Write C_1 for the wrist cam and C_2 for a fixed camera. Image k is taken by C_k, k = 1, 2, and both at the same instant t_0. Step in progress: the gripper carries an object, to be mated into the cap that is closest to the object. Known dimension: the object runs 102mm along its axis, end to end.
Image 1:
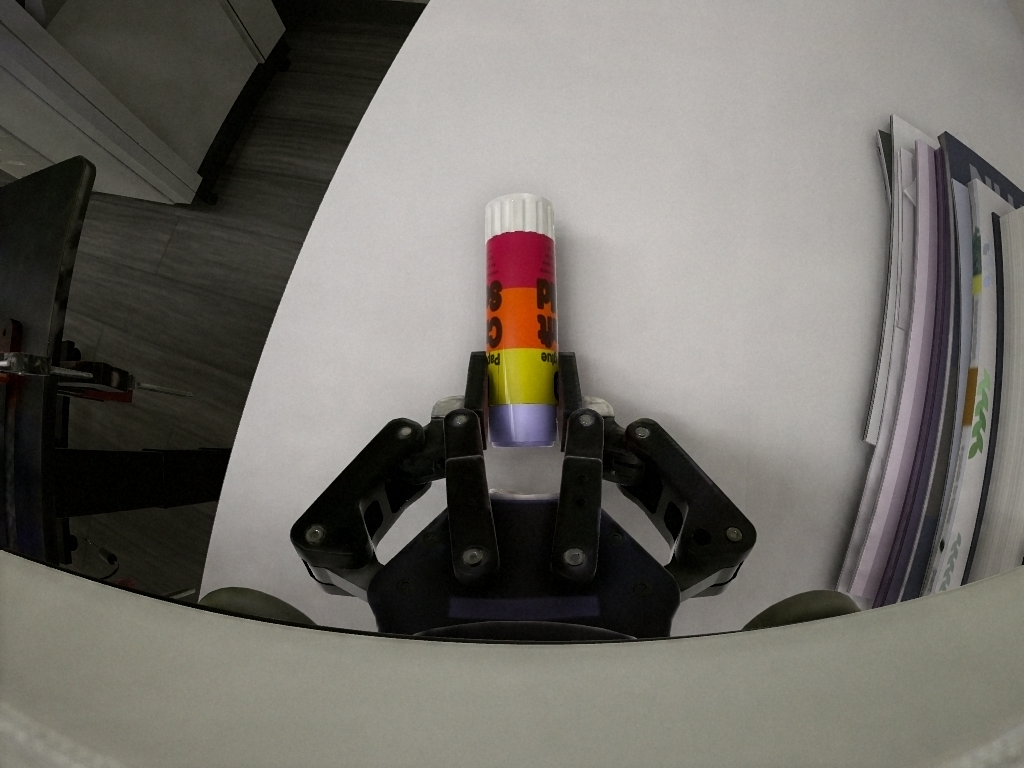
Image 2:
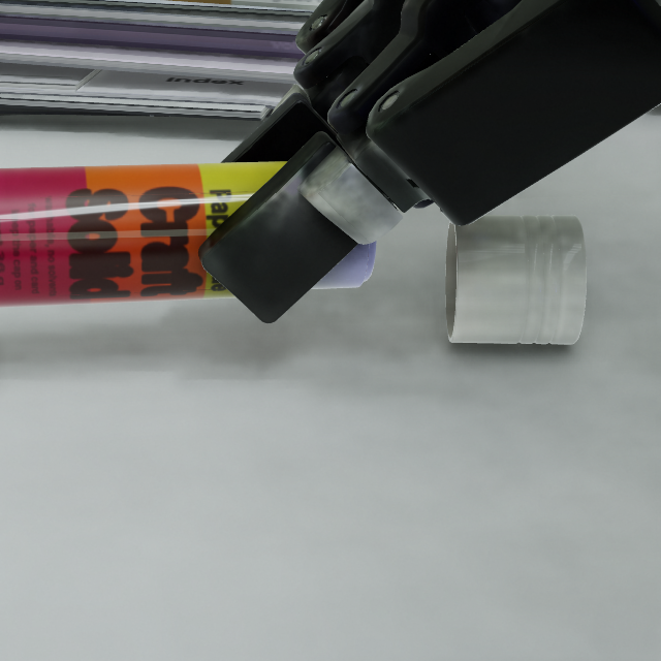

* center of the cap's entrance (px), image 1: (523, 495)
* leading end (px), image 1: (523, 446)
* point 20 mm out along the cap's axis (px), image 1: (532, 448)
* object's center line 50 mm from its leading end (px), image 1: (521, 323)
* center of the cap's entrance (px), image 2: (450, 278)
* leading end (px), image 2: (365, 226)
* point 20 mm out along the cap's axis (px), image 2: (362, 278)
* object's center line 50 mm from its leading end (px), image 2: (137, 233)
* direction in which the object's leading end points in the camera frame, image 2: [0.98, -0.05, 0.19]
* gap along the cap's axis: 19.8 mm
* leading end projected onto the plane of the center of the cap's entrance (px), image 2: (455, 226)
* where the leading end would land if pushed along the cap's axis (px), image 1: (514, 496)
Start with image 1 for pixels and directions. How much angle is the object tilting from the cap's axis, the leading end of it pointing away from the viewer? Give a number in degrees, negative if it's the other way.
1
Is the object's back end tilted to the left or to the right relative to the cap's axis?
left
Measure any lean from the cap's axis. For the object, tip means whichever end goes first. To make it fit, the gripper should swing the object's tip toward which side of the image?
Left
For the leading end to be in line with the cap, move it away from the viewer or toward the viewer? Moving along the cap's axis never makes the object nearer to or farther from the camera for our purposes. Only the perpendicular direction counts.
away
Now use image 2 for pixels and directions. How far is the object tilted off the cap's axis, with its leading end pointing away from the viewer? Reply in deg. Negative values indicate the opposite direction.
11
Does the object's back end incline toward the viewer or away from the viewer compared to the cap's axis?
toward
